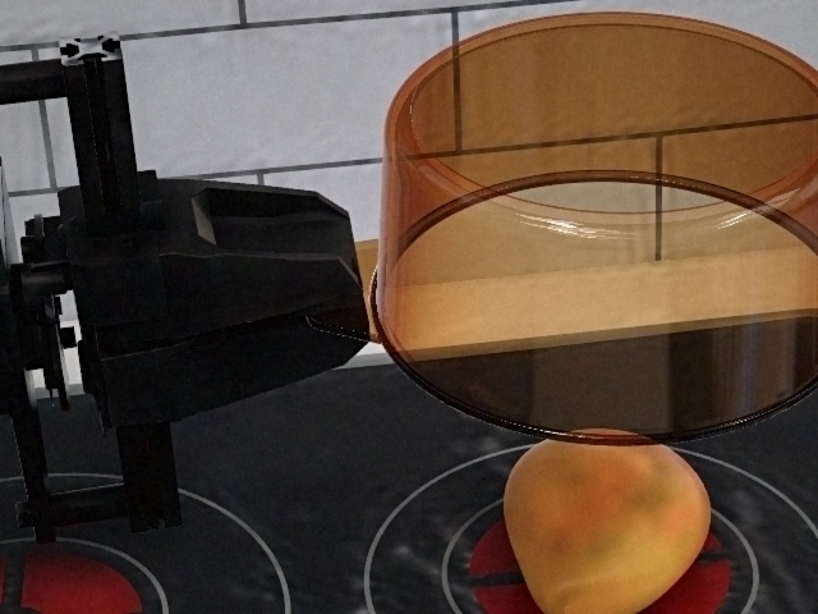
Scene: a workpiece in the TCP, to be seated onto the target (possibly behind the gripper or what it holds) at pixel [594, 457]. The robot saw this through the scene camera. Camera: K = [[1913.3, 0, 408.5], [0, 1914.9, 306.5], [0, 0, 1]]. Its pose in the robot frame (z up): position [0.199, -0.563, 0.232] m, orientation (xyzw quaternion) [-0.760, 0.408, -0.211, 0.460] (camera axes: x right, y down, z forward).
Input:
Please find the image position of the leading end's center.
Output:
(611, 298)
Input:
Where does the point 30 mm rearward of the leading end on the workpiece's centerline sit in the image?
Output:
(616, 149)
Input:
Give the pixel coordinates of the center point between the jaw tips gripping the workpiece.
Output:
(363, 269)
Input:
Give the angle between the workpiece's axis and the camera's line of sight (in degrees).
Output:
56°
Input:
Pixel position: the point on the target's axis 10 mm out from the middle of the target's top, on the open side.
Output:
(593, 412)
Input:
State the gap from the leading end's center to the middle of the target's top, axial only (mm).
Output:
36.1 mm
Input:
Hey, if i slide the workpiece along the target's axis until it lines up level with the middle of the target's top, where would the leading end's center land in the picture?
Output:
(611, 468)
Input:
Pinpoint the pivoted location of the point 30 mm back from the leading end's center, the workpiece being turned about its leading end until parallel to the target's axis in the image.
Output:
(610, 143)
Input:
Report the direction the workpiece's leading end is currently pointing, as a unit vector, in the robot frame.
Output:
[0.05, 0.07, -1.00]
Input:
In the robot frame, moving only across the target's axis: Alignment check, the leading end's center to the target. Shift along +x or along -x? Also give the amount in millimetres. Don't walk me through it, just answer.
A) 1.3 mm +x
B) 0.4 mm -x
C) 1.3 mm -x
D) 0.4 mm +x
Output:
A
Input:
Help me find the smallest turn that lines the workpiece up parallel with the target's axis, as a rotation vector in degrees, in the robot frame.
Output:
[-4, 3, 0]
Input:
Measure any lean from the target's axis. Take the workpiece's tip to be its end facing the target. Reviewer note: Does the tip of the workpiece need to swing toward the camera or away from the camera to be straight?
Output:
The tip needs to swing 5° toward the camera.
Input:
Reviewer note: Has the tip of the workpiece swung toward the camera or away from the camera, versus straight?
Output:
The tip has swung 5° away from the camera.
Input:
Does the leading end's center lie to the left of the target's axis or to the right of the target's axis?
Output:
Right
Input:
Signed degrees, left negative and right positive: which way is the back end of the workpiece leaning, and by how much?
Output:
+2°
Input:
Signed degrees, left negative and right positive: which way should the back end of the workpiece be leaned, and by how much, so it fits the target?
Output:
-2°
